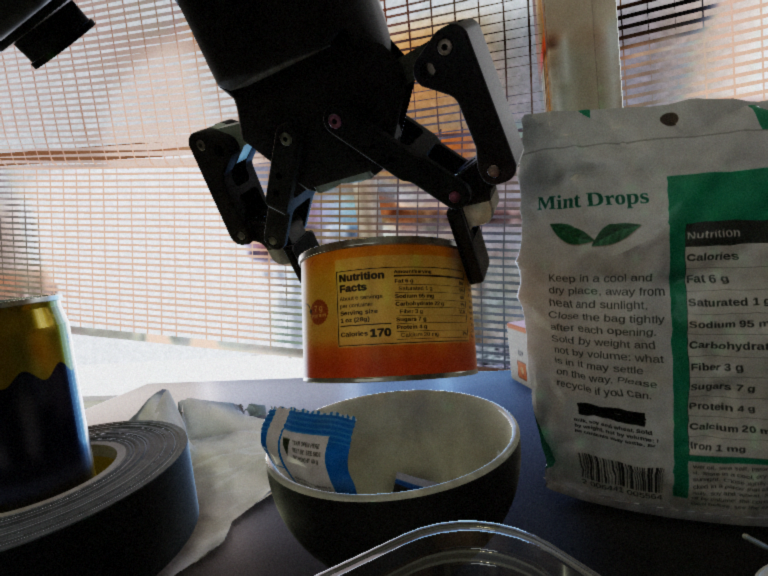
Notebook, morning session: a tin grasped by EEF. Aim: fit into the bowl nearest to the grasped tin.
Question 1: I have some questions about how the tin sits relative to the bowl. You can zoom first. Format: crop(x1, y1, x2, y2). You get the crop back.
crop(200, 146, 630, 576)
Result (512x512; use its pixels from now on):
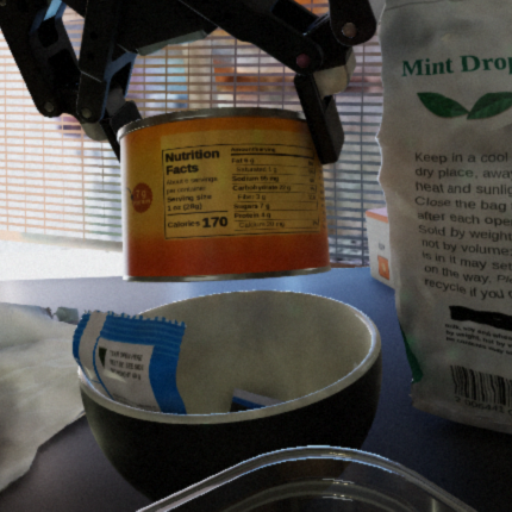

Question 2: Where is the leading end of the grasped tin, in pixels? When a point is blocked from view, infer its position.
[226, 274]

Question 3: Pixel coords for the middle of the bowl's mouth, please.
[227, 337]

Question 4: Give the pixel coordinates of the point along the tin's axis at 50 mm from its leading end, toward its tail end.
[220, 154]

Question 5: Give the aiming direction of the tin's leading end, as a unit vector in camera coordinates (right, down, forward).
[0.05, 0.99, -0.14]

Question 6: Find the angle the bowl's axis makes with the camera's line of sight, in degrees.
68°

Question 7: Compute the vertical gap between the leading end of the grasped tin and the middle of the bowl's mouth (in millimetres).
22.3 mm

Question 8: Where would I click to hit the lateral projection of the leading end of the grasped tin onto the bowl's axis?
[221, 282]

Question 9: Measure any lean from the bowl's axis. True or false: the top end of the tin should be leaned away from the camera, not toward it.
False

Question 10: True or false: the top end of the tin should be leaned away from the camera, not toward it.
False

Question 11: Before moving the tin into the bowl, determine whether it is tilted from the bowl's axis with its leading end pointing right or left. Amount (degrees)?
Left, 4°

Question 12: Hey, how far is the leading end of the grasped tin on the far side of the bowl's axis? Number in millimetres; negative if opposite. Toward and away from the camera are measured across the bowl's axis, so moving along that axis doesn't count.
10.4

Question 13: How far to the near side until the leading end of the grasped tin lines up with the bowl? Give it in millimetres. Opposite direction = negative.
10.4

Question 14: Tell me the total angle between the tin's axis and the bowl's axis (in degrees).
14°
